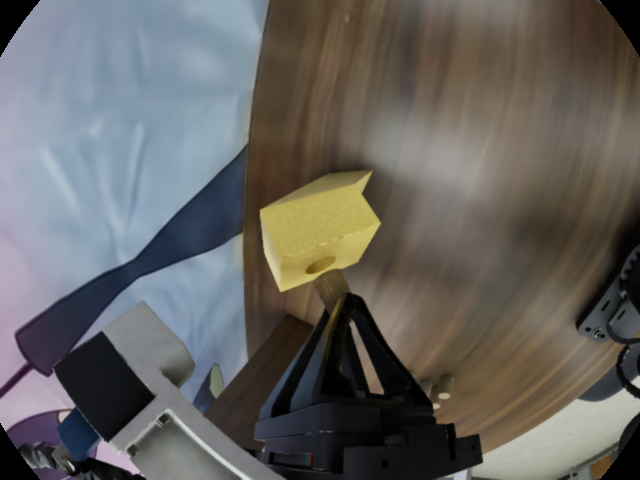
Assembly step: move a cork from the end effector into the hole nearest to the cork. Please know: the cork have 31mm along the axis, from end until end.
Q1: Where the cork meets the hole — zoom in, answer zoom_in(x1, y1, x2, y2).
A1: zoom_in(270, 220, 370, 320)
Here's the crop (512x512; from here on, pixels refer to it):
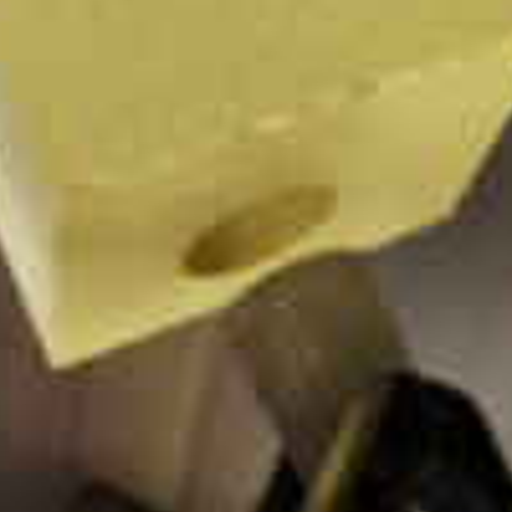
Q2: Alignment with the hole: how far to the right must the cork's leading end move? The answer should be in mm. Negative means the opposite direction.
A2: 0.0
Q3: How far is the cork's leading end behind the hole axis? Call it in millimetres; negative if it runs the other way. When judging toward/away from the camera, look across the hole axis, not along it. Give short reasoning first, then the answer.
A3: Leading end at [292, 295], hole at [260, 232]
Gap along the axis ≈ 13.5 mm
Pushed straight in, it lands at [245, 203]
Its miss has a component of 33.3 px toward the viewer
Scale that way ≈ 2.61 px/mm
Offset = 33.3 / 2.61 = 12.8 mm
Answer: -12.8
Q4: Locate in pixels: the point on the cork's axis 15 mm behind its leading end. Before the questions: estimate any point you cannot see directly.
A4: [346, 400]
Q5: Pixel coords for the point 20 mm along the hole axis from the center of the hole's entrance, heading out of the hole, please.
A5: [326, 362]
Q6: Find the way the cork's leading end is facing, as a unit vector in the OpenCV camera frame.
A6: [-0.41, -0.77, 0.48]
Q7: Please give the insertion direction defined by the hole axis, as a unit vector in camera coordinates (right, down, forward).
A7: [-0.42, -0.81, 0.41]
